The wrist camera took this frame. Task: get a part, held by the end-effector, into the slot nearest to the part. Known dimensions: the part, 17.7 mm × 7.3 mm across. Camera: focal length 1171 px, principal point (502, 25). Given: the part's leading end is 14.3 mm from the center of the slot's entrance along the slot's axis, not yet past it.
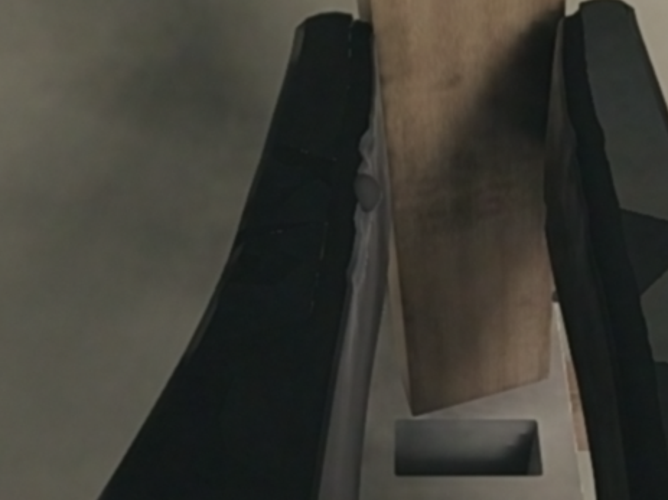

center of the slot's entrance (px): (467, 447)
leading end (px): (474, 374)
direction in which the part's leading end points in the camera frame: [0.00, 0.75, 0.66]
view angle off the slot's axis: 36°
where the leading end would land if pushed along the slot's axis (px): (464, 446)
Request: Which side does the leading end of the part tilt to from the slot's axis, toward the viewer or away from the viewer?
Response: away
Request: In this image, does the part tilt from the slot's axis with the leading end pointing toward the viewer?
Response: no
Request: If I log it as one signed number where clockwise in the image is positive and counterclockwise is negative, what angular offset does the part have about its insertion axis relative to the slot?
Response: -14°
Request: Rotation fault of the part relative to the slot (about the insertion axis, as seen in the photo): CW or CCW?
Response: CCW
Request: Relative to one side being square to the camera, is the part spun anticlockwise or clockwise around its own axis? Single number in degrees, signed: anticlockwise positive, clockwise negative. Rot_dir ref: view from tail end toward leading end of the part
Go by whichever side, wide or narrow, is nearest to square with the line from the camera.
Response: 15
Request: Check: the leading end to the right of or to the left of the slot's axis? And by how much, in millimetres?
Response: left, 0.4 mm
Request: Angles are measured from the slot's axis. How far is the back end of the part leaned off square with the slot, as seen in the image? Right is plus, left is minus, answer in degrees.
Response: -5°
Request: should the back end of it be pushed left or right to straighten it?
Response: right
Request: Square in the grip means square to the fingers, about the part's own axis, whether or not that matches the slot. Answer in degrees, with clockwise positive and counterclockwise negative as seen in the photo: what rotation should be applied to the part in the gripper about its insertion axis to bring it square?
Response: +16°
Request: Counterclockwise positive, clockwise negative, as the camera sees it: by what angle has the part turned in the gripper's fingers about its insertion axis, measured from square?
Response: 16°
